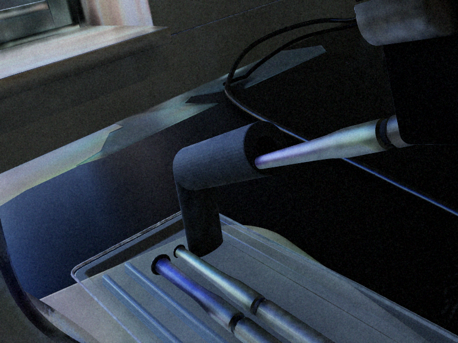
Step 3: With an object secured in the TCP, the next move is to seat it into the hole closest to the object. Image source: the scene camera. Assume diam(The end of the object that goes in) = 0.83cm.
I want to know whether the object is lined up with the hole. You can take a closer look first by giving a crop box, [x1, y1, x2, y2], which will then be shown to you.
[210, 120, 310, 220]
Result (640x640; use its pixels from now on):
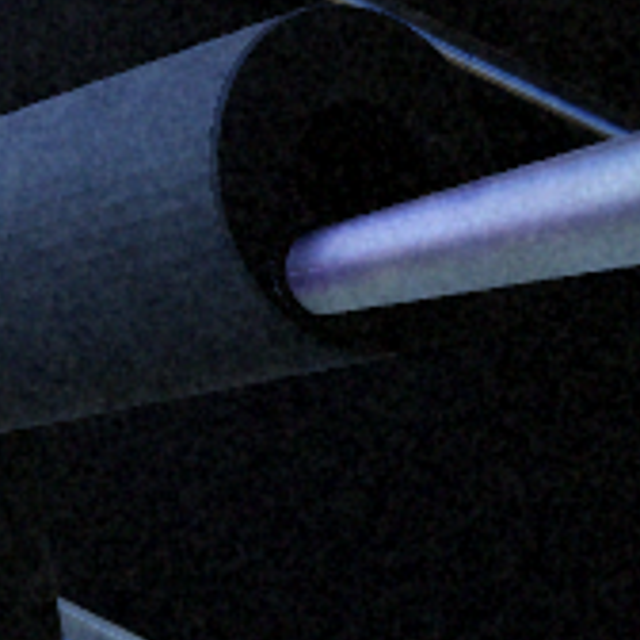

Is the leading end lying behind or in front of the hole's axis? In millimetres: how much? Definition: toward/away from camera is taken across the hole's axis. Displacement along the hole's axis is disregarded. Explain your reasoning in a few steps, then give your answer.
Leading end at x=309, y=272, hole at x=361, y=178
Gap along the axis ≈ 0.4 mm
Pushed straight in, it lands at x=305, y=273
Its miss has a component of 78.0 px toward the viewer
Scale that way ≈ 12.91 px/mm
Offset = 78.0 / 12.91 = 6.0 mm
Answer: 6.0 mm in front

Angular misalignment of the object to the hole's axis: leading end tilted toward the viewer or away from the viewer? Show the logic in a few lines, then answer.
Leading end at x=309, y=272
20 mm back along its center line: x=535, y=221
If it were straight, that would be at x=524, y=221
The difference has a component of 10.0 px away from the viewer
At about 13.67 px/mm, that's 10.0 / 13.67 = 0.7 mm
Its rear end leans asin(0.7 / 20) = 2° that way, so its leading end points toward the viewer
Answer: toward

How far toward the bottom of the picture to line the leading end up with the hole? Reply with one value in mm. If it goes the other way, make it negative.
-4.8
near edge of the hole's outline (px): x=299, y=193
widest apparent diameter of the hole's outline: 163 px
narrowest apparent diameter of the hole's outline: 126 px
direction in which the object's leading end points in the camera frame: [-0.58, 0.13, 0.81]
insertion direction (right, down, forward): [-0.54, 0.13, 0.83]
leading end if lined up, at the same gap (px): x=365, y=177
